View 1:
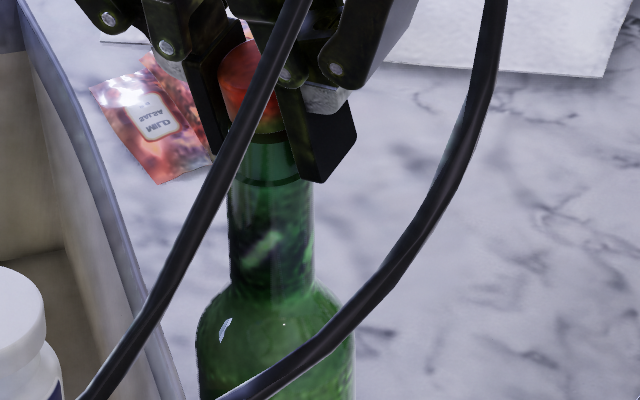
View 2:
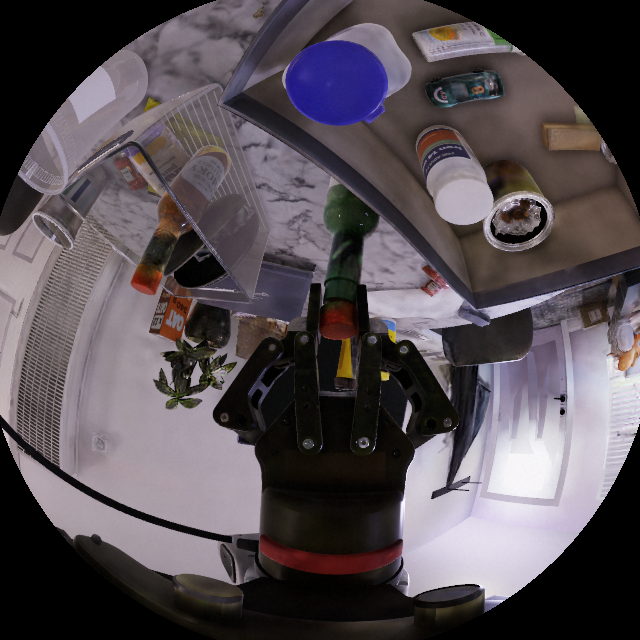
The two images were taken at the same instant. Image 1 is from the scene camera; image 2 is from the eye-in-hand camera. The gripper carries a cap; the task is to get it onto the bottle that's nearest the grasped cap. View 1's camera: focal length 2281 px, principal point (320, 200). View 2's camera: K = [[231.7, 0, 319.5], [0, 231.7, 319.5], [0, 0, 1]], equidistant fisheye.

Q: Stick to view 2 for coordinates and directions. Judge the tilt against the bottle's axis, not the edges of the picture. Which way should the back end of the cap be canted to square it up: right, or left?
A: It should be canted left.
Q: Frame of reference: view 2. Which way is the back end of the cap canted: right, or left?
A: It's canted right.
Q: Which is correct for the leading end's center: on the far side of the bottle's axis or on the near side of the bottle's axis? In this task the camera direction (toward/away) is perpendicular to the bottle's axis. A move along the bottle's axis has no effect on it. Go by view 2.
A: far side
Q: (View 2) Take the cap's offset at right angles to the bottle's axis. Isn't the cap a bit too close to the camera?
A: No
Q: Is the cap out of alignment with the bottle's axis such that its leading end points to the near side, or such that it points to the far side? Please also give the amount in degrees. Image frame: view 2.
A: 10° to the far side
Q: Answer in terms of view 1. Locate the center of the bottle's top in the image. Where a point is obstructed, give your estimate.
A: (267, 120)
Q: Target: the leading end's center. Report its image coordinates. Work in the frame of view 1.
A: (273, 104)
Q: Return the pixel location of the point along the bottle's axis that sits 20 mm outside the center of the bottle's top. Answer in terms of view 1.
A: (265, 61)
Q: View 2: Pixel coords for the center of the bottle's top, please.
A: (339, 304)
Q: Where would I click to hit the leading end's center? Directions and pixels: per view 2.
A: (338, 311)
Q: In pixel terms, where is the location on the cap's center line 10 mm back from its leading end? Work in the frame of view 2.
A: (338, 324)
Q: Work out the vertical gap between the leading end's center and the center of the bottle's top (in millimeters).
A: 4
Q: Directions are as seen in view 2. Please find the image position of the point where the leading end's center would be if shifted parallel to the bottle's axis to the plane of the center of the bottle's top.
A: (339, 306)
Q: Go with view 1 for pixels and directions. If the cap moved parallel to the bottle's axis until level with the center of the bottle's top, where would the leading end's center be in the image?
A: (273, 116)
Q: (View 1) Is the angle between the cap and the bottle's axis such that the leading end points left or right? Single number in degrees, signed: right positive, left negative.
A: 11
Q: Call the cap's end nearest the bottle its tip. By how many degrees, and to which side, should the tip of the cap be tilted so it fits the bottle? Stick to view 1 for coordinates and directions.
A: 11° to the left
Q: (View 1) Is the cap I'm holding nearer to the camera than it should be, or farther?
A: It's farther than it should be.
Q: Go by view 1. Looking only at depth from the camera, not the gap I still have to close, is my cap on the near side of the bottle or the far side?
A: It's on the far side.
